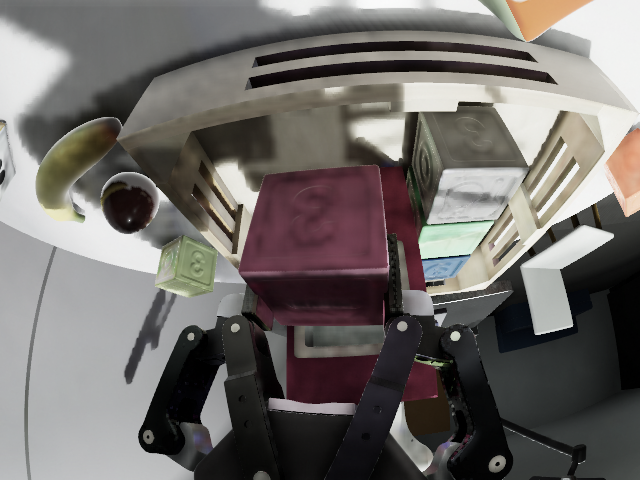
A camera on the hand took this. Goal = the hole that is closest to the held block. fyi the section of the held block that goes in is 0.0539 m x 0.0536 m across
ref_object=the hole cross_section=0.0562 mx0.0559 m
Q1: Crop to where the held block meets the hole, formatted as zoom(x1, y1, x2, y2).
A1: zoom(220, 170, 430, 380)
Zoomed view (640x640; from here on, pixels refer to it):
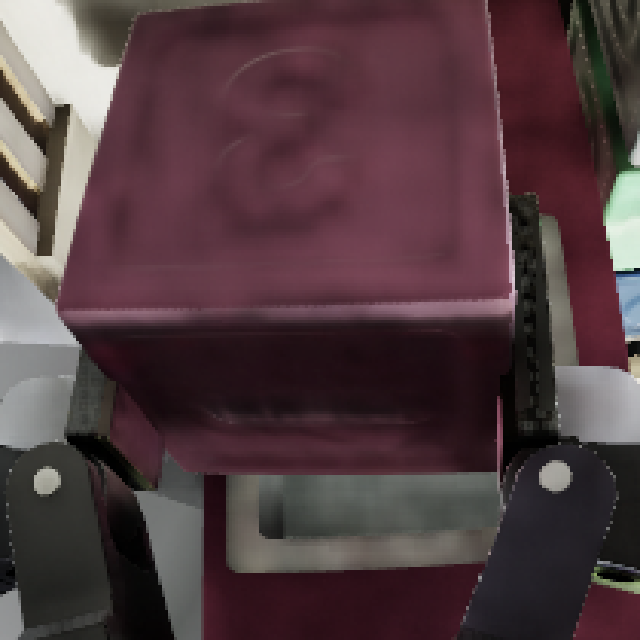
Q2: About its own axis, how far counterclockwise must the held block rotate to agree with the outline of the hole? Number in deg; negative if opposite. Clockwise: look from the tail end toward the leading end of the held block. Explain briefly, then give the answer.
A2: Across its leading end, its midline runs from (201, 338) to (497, 330)
Matched to the hole, that would run from (200, 346) to (496, 322)
So it's rolled about 3° clockwise
So: 3
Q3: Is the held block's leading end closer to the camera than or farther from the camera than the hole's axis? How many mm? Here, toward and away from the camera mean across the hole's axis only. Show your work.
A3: Leading end at (345, 335), hole at (403, 387)
Gap along the axis ≈ 16.1 mm
Pushed straight in, it lands at (353, 362)
Its miss has a component of 33.8 px farther from the camera
Scale that way ≈ 4.96 px/mm
Offset = 33.8 / 4.96 = 6.8 mm
So: Farther, 6.8 mm
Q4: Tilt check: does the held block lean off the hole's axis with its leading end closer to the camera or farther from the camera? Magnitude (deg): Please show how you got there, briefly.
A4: If it were straight, the held block would be seen about 20° from end-on
It's seen about 30° from end-on
Its tail end leans 30 - 20 = 10° farther from the camera, so its leading end points closer to the camera
So: Closer, 10°
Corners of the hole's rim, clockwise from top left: (258, 263), (531, 243), (563, 521), (258, 539)
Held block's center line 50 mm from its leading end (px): (296, 151)
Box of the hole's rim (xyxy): [258, 243, 563, 539]
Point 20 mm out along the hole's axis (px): (399, 355)
